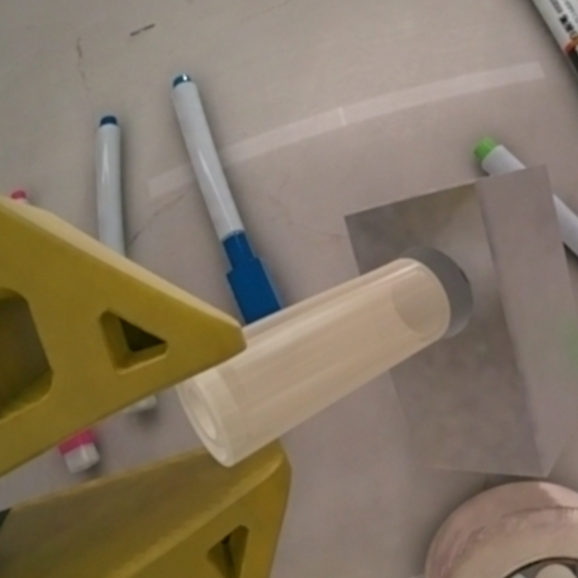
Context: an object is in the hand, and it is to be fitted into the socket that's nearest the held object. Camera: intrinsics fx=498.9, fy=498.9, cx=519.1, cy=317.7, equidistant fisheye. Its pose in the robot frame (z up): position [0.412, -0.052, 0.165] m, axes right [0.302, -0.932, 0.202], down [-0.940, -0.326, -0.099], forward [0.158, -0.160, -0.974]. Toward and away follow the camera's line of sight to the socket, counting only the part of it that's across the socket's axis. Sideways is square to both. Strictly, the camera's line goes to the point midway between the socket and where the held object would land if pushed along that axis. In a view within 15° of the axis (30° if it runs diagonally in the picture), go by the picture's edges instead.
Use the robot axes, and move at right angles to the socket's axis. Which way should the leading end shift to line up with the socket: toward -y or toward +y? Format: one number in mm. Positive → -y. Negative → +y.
0

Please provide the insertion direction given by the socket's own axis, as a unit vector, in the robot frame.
[0.58, -0.38, -0.72]

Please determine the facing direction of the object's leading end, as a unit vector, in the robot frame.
[0.62, -0.50, -0.60]

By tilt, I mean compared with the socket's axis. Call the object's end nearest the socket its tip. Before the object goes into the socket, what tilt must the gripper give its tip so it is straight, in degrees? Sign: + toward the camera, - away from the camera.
-9°

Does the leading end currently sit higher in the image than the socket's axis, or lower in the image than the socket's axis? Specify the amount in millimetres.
0 mm

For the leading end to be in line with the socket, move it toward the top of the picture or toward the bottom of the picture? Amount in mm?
0 mm

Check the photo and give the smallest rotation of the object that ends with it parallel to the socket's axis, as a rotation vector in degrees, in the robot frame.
[7, 5, 3]

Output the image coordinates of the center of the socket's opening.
(429, 294)

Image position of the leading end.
(416, 301)

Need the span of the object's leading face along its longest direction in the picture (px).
89

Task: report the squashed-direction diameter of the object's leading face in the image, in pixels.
58

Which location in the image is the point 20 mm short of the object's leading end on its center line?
(323, 348)

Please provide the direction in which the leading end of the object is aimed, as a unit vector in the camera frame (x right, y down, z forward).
[0.53, -0.36, 0.77]

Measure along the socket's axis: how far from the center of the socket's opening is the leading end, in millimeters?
4 mm

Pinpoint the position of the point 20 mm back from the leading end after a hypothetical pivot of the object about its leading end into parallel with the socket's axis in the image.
(337, 348)

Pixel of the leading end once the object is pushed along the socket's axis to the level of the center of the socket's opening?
(428, 293)

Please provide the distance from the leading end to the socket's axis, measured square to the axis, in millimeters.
0
